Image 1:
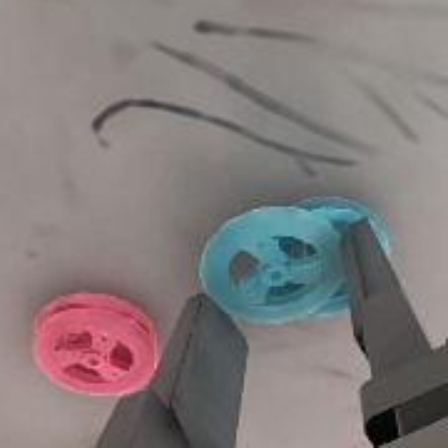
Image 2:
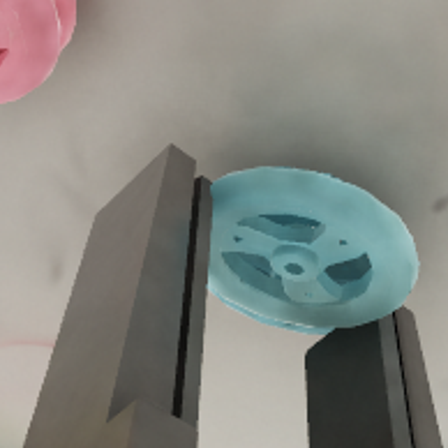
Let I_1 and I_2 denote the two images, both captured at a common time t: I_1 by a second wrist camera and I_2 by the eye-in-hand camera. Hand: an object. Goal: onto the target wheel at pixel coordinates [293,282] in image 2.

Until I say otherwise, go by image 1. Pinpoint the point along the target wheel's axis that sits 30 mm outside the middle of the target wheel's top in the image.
(354, 377)
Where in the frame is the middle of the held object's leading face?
(273, 260)
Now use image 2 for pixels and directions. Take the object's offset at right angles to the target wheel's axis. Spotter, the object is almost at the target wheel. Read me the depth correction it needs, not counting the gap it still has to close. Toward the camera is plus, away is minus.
-12 mm
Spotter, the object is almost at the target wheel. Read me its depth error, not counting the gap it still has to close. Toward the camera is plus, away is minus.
+12 mm
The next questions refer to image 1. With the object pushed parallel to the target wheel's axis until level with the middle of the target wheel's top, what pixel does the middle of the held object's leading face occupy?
(272, 258)
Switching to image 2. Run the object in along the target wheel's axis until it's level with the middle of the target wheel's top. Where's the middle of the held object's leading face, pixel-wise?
(302, 232)
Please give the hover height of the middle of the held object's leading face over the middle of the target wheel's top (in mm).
1 mm
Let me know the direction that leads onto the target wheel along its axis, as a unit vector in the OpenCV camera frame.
[0.20, -0.69, 0.69]
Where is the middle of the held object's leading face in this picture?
(301, 236)
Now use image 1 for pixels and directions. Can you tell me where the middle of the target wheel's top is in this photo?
(324, 273)
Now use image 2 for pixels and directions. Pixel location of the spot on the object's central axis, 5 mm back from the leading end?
(294, 269)
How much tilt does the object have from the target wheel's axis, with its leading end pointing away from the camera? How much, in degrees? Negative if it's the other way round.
1
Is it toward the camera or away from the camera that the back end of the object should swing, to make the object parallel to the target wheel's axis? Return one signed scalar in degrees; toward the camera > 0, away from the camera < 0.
-1
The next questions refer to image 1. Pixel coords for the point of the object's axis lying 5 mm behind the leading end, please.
(276, 276)
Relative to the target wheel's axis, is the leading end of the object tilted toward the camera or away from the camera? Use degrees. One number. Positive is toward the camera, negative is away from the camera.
-1
